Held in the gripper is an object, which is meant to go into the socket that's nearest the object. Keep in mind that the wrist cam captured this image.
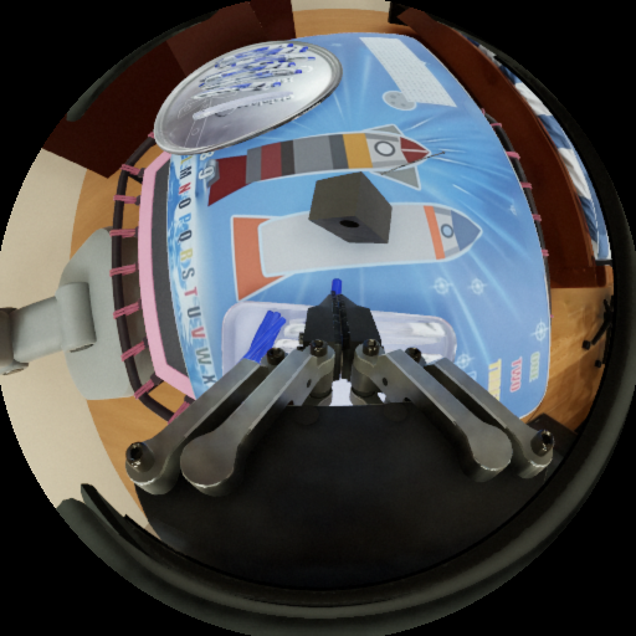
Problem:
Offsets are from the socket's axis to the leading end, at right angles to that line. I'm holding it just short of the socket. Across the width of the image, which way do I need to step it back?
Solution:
To the right.
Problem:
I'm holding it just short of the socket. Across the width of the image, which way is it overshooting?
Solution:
To the left.
